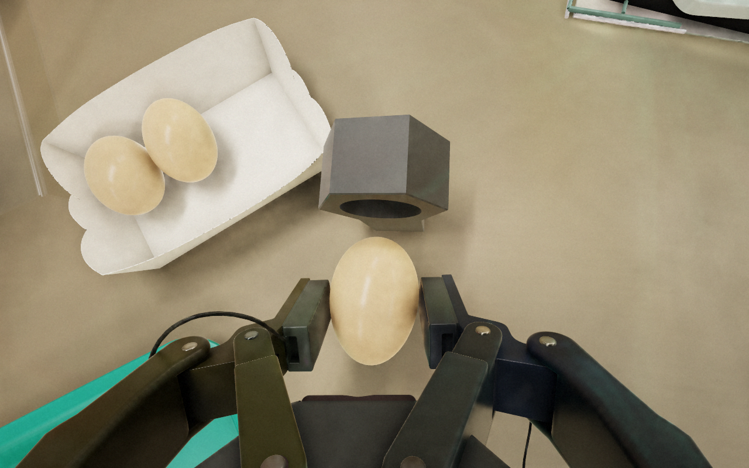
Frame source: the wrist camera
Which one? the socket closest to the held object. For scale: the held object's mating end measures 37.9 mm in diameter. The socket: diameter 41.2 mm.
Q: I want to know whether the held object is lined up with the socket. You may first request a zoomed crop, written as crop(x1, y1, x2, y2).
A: crop(260, 140, 500, 380)
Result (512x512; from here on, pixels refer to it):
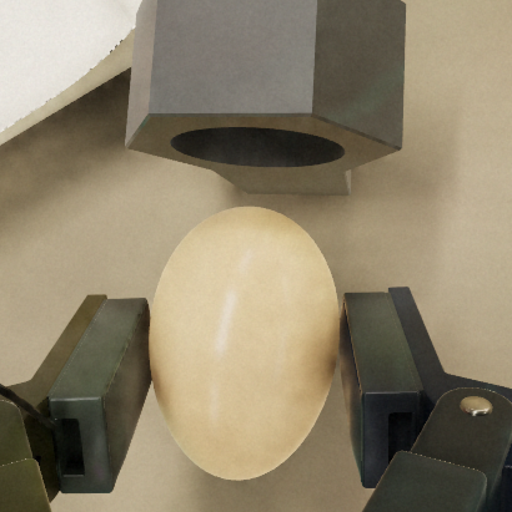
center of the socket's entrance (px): (257, 149)
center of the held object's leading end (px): (254, 209)
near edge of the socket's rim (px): (258, 127)
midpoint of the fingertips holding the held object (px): (247, 323)
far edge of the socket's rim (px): (256, 166)
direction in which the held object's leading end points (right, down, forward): [0.08, -0.96, 0.26]
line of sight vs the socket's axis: 77°
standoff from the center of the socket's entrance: 14.2 mm
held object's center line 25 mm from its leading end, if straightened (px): (248, 316)
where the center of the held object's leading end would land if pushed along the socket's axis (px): (257, 149)
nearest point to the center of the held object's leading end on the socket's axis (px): (254, 208)

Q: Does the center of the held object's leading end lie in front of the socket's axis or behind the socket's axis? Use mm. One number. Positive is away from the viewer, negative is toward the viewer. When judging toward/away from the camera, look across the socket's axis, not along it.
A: 0.5

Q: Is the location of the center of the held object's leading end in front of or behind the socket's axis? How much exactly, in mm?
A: 0.5 mm behind

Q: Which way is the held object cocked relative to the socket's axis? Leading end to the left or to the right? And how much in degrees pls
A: 1° right

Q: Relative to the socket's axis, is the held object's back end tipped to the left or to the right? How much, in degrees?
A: 1° left

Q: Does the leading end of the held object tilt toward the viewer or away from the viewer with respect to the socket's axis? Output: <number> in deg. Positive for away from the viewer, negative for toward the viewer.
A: 7

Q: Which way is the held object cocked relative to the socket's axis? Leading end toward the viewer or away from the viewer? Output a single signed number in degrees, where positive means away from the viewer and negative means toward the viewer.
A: 7
